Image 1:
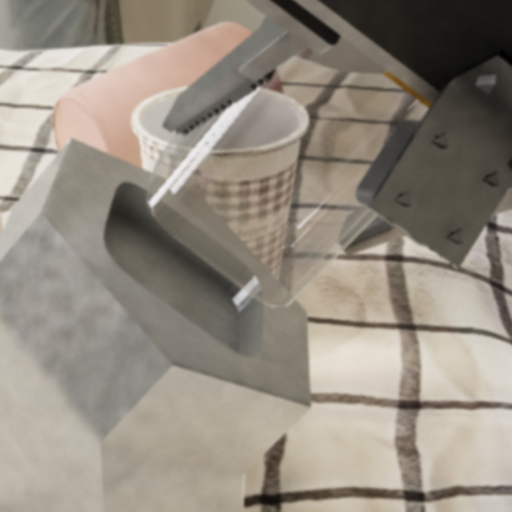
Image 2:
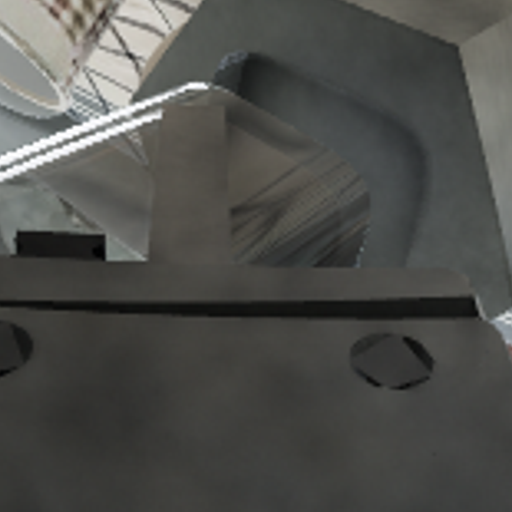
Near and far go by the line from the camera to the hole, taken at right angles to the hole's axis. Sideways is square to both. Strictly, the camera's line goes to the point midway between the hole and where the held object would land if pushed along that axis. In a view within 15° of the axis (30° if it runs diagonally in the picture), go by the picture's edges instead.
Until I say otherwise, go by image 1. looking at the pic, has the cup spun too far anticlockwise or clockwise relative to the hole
clockwise
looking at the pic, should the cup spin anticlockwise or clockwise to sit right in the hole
anticlockwise
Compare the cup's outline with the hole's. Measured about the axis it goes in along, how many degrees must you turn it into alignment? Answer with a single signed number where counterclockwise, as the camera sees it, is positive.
+3 degrees
